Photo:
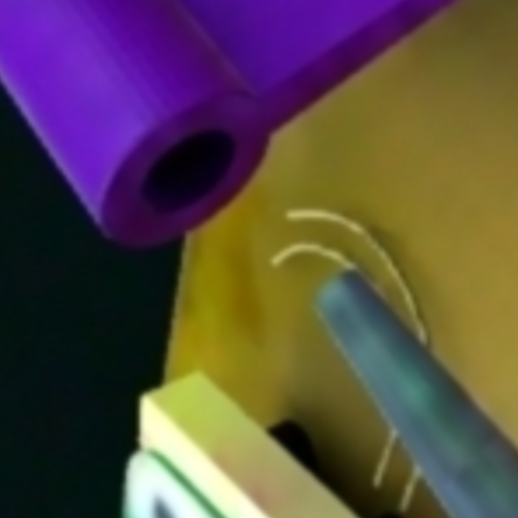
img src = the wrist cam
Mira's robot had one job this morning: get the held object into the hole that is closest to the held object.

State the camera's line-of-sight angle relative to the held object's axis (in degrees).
71
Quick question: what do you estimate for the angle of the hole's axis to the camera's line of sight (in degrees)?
58
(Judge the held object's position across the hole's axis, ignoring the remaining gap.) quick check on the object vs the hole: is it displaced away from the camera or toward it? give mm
toward the camera, 1.3 mm
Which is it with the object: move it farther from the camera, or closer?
Move it farther from the camera, 1.3 mm.
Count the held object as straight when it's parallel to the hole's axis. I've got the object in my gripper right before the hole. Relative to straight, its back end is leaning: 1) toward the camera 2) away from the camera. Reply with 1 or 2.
2
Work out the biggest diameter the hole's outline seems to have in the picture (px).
112
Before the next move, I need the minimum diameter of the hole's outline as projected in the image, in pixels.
58
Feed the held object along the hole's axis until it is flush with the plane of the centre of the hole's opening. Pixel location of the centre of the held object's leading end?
(219, 137)
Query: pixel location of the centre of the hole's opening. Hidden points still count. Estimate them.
(188, 172)
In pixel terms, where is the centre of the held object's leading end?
(336, 287)
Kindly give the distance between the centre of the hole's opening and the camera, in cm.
16.4 cm
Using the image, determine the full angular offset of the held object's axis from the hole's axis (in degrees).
7
